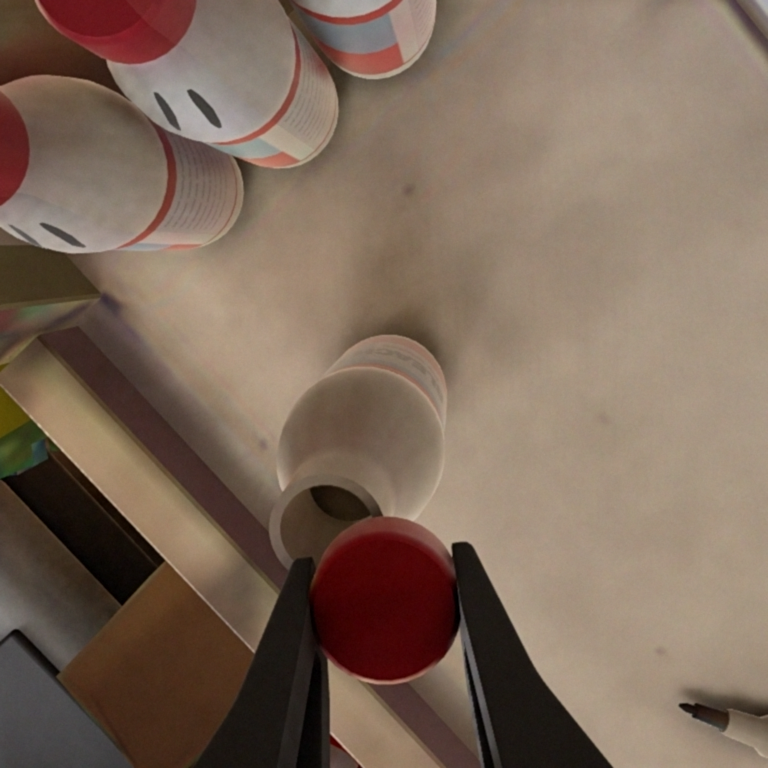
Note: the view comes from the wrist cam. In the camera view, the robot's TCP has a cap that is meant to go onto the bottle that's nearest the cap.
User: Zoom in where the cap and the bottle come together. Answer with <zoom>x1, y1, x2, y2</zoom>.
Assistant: <zoom>120, 360, 520, 760</zoom>
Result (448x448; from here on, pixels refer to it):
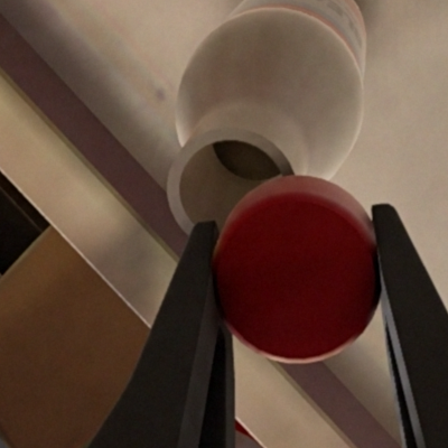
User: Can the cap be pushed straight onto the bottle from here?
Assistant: No. Tilt the cap's rear end 10.2° away from the camera, pivoting on its leading end. Move the cap 13.1 mm left and 4.9 mm towards the camera. Then push it straight on.
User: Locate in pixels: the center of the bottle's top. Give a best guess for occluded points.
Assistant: (232, 191)
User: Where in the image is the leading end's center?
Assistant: (299, 255)
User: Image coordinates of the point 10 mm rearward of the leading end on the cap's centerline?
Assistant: (296, 271)
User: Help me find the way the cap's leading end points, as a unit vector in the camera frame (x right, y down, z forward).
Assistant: [0.04, 0.00, 1.00]
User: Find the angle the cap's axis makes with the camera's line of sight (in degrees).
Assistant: 13.9
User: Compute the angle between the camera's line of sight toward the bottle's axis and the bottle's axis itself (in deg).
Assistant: 21.6
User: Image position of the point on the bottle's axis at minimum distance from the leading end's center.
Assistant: (227, 201)
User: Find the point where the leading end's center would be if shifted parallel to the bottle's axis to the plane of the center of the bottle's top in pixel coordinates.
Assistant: (301, 243)
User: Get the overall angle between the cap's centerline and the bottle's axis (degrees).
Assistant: 10.2
